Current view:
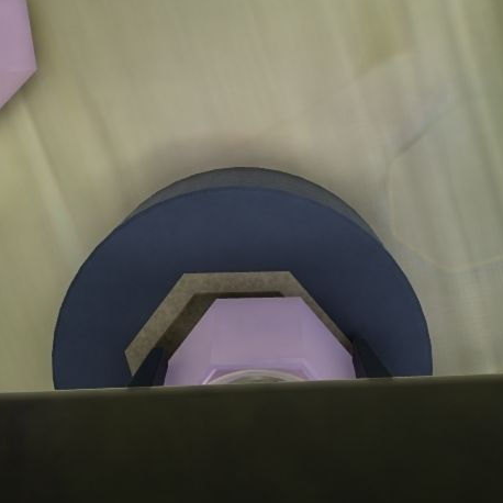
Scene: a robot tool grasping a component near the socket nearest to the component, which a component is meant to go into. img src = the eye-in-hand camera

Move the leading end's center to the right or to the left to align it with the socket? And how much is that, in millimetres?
Left, 6 mm
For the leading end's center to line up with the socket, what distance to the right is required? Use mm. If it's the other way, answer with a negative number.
-6
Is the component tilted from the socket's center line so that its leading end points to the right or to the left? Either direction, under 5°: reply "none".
none
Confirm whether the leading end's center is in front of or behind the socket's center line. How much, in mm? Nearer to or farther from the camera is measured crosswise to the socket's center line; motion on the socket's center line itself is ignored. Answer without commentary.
0 mm
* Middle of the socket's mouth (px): [240, 374]
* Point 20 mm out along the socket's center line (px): [236, 416]
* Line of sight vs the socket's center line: 29°
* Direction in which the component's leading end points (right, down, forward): [0.02, -0.14, 0.99]
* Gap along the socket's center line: 1 mm
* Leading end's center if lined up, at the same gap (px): [239, 376]
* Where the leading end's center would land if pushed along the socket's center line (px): [260, 375]
